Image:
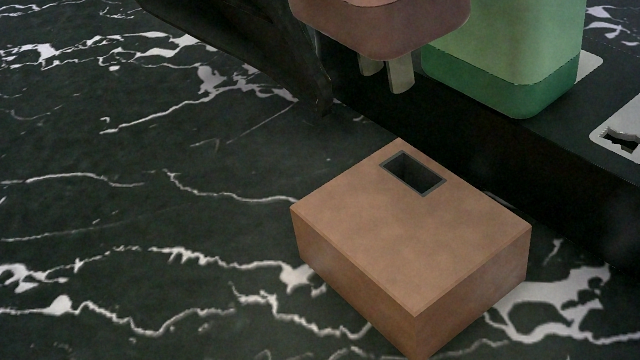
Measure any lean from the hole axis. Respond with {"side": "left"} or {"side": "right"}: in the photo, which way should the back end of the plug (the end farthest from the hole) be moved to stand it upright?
{"side": "right"}

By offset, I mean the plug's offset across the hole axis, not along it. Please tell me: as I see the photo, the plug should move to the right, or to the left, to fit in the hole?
To the right

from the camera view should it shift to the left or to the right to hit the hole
to the right

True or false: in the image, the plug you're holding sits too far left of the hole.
True

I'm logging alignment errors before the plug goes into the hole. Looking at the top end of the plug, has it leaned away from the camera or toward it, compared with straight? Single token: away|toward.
away

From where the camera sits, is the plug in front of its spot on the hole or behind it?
in front

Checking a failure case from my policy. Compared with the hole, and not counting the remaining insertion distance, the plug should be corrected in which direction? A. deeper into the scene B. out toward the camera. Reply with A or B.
A

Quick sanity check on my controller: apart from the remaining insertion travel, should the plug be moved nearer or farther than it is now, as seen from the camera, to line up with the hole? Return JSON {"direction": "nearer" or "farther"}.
{"direction": "farther"}

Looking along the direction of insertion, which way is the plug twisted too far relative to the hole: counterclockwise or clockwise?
clockwise

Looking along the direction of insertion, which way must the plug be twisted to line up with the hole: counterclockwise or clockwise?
counterclockwise
